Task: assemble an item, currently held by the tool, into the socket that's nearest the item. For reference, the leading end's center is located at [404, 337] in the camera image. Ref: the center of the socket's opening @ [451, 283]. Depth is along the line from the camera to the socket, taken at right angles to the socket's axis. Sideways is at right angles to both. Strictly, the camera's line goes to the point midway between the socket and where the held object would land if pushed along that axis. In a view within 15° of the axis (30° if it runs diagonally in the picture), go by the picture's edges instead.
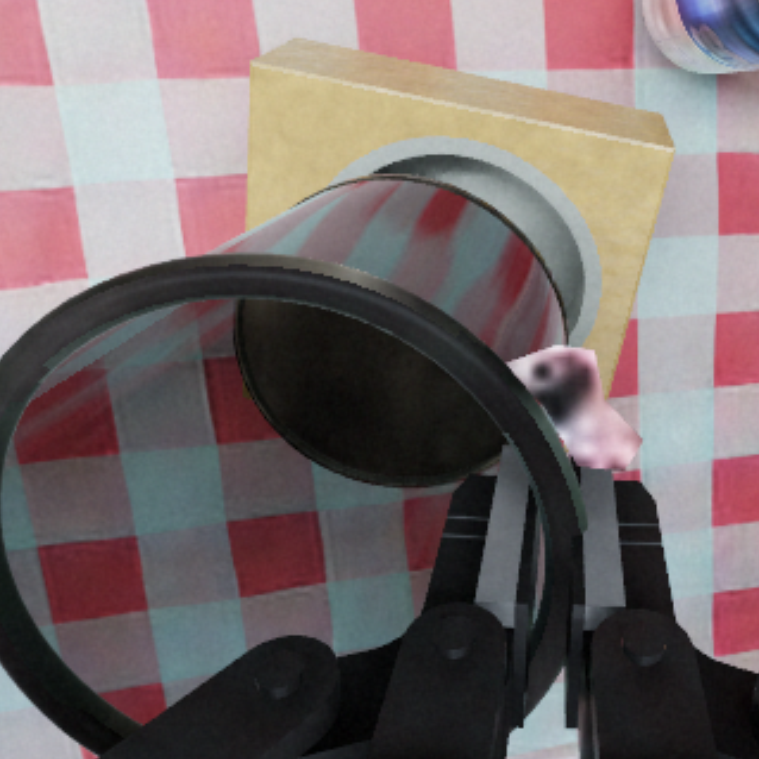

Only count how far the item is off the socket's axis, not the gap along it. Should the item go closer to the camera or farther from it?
Farther
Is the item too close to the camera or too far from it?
Too close
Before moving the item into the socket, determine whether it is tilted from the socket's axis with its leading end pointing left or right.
Right
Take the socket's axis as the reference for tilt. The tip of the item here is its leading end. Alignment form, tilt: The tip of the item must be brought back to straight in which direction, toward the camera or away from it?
The tip must be brought back 10° toward the camera.
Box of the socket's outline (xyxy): [316, 155, 584, 392]
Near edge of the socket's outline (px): [494, 163]
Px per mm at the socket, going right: 3.0
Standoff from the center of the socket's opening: 61.2 mm
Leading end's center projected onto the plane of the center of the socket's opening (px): [440, 243]
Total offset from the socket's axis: 14.8 mm
